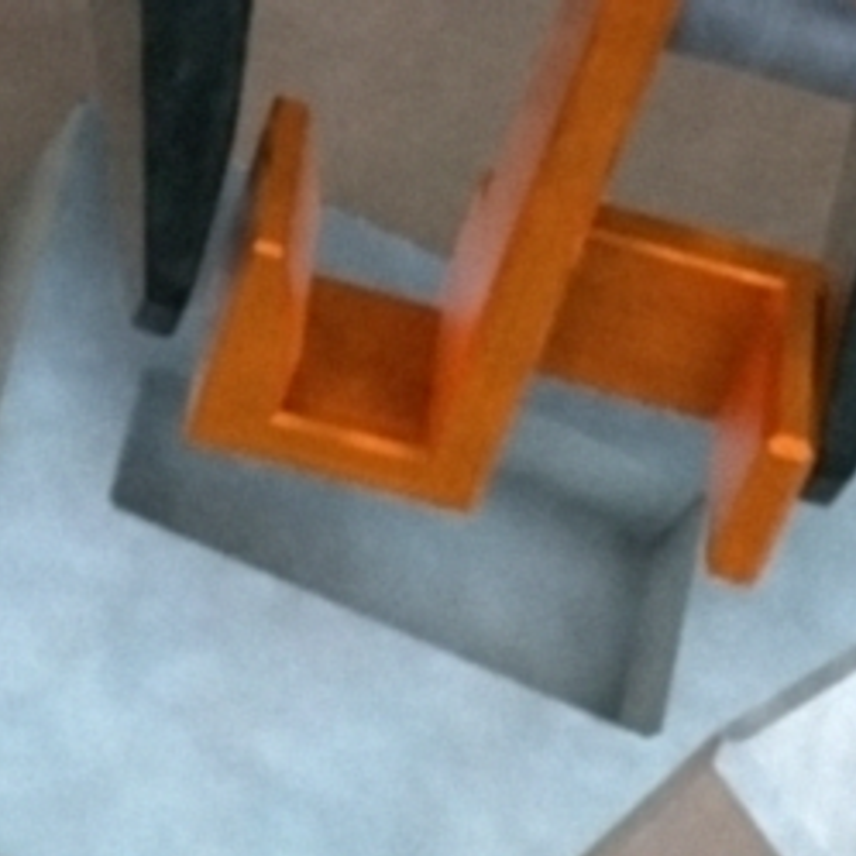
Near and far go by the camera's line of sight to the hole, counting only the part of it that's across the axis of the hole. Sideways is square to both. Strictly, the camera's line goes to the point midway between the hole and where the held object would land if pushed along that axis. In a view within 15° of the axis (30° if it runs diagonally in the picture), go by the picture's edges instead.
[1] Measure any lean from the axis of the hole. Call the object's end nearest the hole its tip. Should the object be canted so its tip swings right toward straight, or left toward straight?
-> Left
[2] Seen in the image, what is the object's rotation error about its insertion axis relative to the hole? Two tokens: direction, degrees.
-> anticlockwise 2
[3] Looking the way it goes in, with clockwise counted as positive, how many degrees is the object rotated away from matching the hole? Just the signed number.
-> -2
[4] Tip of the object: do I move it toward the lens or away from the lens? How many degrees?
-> Away from the lens, 6°
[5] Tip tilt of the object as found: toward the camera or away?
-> As found, the tip is tilted 6° toward the camera.
